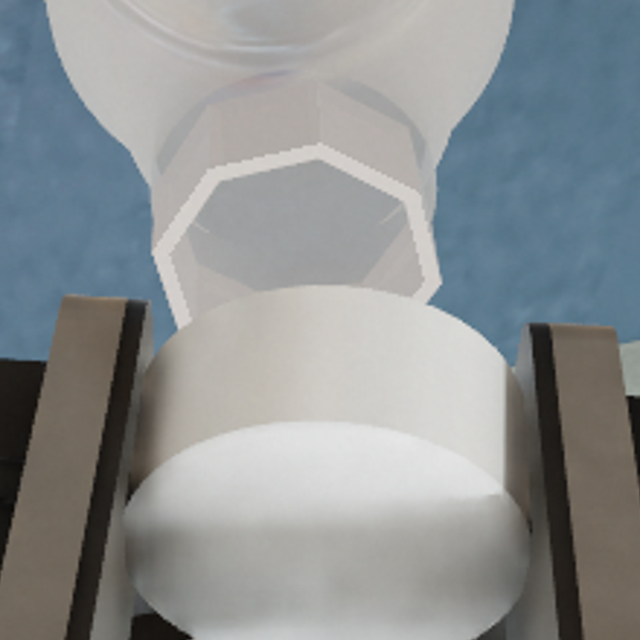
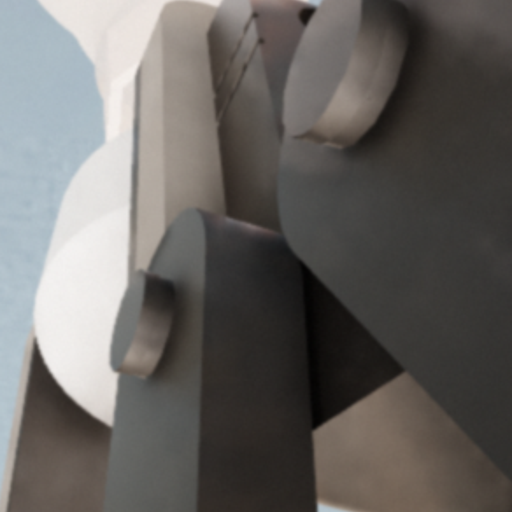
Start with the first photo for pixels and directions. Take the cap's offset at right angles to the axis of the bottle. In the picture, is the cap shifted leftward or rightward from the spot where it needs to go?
It's shifted rightward.
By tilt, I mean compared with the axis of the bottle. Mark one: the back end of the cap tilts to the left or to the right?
left
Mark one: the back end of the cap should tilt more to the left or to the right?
right
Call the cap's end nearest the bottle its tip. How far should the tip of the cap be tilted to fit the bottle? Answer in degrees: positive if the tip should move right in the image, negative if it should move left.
-5°
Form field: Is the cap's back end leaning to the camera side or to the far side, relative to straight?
The back end leans 10° to the far side.
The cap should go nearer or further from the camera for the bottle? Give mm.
Nearer, 1.9 mm.
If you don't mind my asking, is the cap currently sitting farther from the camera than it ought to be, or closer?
farther
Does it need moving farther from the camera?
No.
